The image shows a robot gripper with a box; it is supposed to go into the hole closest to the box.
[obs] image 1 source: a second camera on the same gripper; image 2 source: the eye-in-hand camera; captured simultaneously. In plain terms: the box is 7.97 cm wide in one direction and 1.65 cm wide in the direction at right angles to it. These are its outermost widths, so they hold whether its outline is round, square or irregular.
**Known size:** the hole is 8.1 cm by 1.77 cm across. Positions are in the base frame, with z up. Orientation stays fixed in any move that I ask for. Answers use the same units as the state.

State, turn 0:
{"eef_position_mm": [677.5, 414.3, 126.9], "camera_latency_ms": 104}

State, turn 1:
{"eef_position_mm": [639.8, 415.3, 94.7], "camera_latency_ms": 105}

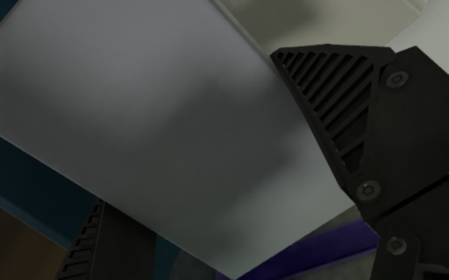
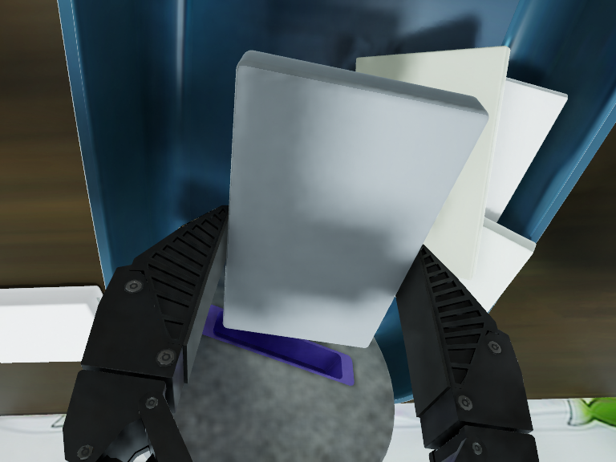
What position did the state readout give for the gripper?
[639.8, 415.3, 94.7]

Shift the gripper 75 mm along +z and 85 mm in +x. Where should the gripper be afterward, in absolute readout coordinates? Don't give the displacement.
[724.8, 415.3, 169.7]
